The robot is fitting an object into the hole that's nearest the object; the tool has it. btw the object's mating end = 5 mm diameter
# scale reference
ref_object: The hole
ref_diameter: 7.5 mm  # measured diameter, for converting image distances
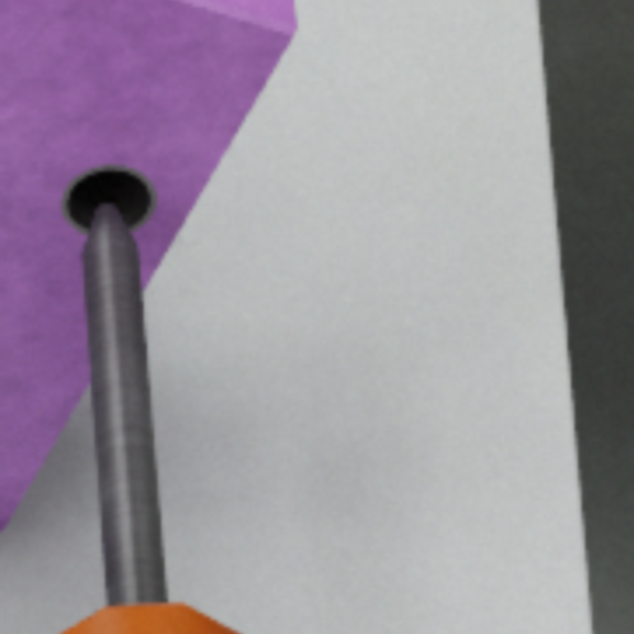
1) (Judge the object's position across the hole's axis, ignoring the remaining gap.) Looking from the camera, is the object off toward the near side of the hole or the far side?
Near side
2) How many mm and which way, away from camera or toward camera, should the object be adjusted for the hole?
3 mm away from the camera.
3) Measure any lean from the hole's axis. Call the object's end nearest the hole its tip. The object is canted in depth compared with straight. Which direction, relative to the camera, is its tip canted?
Toward the camera
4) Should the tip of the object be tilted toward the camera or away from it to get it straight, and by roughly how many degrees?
Away from the camera, 3°
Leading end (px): (106, 207)
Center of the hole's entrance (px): (108, 202)
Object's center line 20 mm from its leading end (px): (121, 396)
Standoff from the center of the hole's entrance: 4 mm
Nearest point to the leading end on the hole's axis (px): (111, 233)
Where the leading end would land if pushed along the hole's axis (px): (104, 176)
